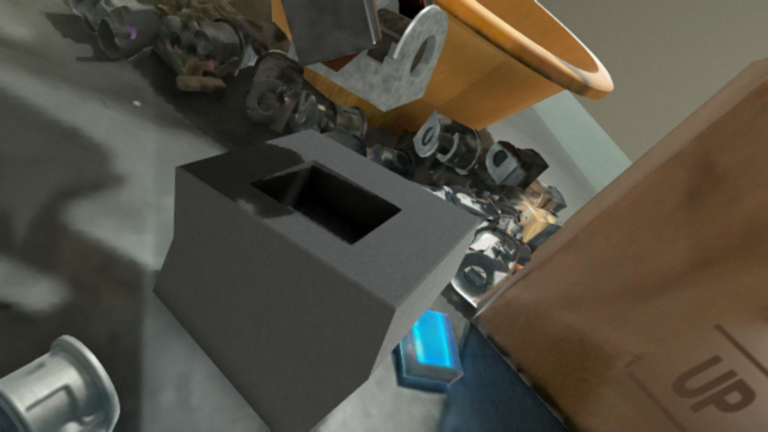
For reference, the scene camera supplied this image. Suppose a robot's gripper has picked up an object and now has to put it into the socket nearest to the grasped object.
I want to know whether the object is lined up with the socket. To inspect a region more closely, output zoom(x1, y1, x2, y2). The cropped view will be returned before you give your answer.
zoom(110, 0, 530, 420)
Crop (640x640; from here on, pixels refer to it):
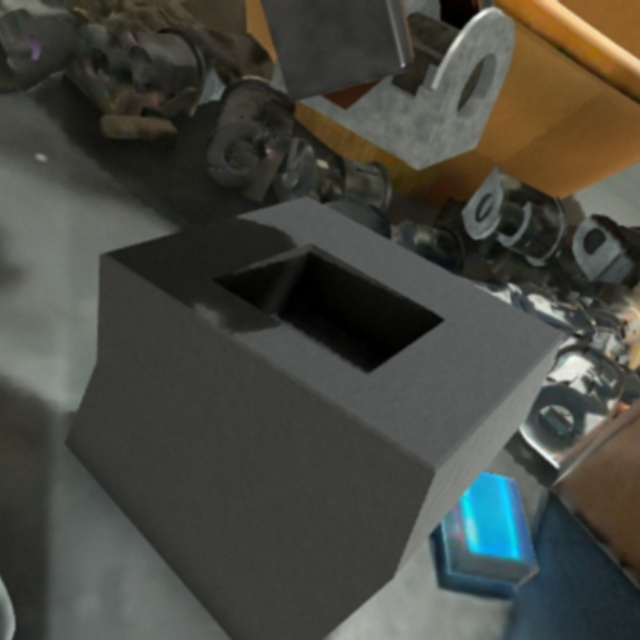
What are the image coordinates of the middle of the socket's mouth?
(334, 300)
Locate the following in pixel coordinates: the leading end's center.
(378, 118)
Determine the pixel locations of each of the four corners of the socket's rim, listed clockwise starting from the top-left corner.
(210, 279), (310, 242), (446, 319), (365, 375)
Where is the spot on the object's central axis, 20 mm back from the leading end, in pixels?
(408, 23)
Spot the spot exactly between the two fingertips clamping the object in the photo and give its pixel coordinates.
(400, 74)
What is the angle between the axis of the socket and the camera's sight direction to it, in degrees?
59°
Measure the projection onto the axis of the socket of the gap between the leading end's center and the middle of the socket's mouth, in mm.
35.6 mm
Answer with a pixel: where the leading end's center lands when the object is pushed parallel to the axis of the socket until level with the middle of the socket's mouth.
(343, 262)
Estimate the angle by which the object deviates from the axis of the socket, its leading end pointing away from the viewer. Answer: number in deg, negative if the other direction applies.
3
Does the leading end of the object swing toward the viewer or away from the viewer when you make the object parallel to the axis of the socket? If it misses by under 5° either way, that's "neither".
neither
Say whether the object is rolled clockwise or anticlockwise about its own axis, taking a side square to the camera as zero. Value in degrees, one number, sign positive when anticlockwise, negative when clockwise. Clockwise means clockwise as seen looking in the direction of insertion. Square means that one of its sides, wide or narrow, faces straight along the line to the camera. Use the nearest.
-27
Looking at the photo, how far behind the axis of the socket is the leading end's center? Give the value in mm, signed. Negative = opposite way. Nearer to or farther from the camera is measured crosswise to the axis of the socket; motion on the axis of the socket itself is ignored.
18.6
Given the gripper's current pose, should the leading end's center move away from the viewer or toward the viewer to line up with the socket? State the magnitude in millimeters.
toward, 18.6 mm
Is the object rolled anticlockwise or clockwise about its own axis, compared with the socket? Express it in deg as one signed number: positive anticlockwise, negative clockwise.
3
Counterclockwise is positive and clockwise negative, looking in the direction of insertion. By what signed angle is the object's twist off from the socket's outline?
+3°
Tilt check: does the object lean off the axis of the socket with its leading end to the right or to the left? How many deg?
left, 4°
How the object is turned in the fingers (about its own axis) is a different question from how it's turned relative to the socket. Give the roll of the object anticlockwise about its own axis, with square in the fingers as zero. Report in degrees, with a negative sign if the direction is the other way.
2
